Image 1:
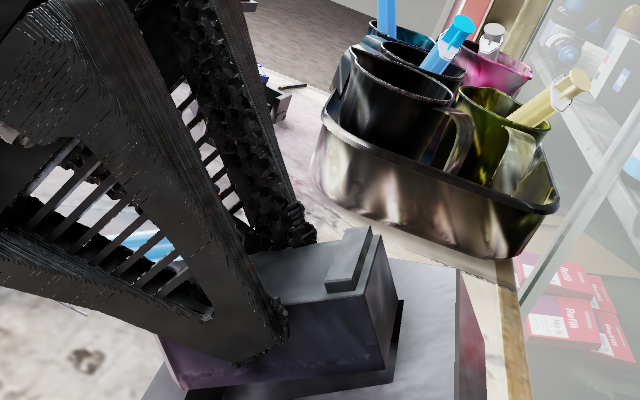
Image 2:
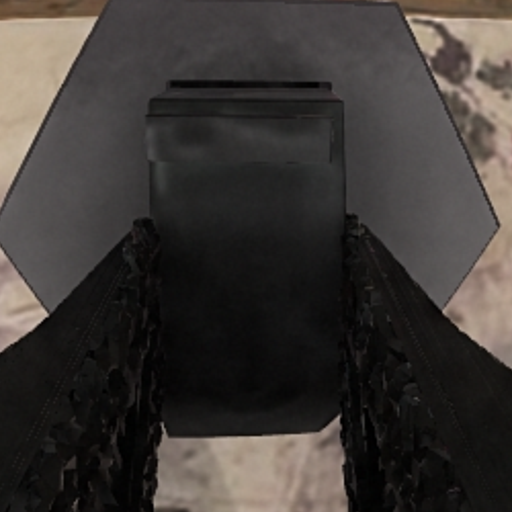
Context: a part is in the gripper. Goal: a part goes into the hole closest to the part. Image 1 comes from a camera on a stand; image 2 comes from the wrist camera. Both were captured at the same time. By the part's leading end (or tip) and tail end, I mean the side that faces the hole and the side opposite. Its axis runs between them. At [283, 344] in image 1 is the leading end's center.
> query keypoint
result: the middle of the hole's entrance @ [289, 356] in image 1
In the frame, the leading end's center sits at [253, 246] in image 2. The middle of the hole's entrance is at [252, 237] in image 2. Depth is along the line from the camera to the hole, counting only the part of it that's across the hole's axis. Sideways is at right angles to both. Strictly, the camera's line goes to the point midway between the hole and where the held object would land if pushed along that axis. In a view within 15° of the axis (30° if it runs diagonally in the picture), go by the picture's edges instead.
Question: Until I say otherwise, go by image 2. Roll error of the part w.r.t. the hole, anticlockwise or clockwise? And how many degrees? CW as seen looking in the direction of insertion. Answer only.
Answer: 1° anticlockwise
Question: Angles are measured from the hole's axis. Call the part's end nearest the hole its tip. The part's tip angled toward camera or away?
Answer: away
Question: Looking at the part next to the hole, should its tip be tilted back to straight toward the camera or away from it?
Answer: Its tip should be tilted back toward the camera.
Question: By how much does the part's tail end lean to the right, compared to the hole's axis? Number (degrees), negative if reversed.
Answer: -4
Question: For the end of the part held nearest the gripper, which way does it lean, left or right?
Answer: left
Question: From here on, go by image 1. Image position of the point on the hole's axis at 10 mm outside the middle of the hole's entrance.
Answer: [274, 326]
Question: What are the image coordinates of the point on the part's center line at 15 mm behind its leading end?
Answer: [265, 294]
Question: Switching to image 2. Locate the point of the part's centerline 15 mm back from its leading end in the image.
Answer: [252, 277]
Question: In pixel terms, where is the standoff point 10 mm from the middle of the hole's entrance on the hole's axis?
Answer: [256, 260]
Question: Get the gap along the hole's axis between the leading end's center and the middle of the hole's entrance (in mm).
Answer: 4
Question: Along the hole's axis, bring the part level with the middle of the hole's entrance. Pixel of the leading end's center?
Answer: [252, 237]
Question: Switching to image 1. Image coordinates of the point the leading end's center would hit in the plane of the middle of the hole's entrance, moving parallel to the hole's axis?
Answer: [289, 356]
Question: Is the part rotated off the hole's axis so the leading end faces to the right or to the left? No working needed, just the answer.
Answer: left
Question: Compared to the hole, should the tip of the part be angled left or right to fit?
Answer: Right.
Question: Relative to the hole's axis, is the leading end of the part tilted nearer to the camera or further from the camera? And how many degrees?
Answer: 2° nearer
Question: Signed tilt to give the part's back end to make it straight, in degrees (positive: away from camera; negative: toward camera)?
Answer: -2°
